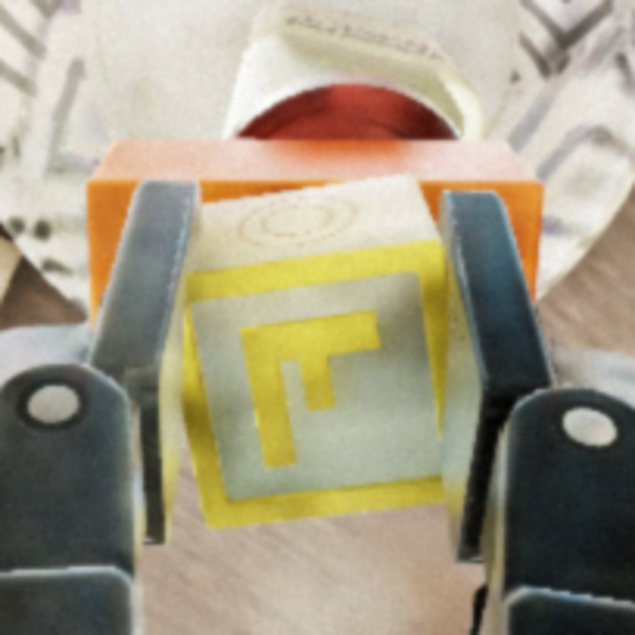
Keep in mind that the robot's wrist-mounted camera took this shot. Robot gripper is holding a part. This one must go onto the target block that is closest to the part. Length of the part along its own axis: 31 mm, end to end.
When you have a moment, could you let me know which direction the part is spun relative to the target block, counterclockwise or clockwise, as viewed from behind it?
Counterclockwise

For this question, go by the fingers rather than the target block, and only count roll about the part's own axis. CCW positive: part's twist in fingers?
+11°

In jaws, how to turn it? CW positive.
+11°

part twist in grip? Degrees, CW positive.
-11°
